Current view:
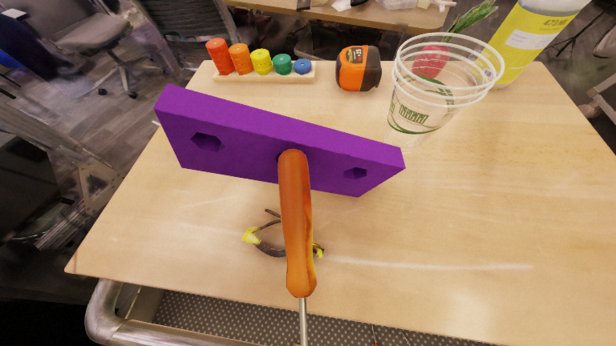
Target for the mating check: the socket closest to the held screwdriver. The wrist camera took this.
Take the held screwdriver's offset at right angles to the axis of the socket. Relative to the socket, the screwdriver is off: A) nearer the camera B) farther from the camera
A
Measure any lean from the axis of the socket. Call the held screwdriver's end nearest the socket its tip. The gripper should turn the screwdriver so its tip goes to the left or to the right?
So the tip goes to the right.
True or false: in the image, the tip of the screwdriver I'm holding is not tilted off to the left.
False
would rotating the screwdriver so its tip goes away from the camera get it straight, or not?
yes
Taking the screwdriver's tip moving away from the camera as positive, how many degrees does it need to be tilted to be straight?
16°
